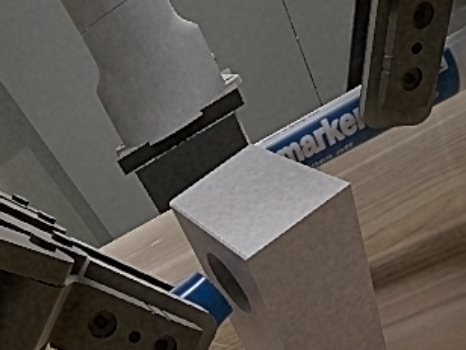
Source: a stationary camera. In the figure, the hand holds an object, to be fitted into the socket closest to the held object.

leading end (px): [215, 291]
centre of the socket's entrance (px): [228, 283]
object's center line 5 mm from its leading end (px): [201, 303]
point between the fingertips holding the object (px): [161, 328]
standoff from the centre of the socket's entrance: 3.2 mm
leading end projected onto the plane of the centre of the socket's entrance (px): [224, 284]
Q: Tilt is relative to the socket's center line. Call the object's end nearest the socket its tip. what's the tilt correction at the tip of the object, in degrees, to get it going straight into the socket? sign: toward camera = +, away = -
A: -3°
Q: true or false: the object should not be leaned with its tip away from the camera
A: false
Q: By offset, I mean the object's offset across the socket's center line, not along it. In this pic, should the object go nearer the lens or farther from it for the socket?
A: Nearer
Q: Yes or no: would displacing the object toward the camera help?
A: Yes
